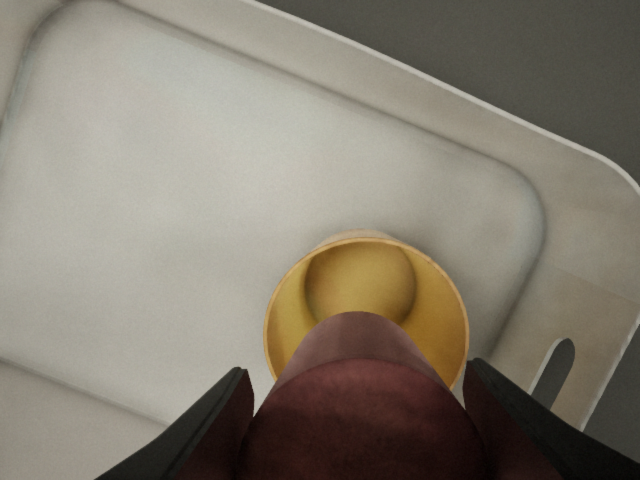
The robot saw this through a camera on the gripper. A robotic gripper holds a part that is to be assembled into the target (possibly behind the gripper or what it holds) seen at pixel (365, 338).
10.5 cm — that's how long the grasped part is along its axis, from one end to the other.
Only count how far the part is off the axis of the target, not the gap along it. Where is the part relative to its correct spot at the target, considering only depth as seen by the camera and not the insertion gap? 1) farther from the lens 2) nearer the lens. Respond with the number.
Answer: 1
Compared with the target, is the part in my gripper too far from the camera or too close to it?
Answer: It's too far from the camera.
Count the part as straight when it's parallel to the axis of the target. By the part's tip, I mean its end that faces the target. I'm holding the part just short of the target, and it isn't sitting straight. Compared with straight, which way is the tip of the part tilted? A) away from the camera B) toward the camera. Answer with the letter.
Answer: A
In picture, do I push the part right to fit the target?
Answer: Yes
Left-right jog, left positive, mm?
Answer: -4 mm
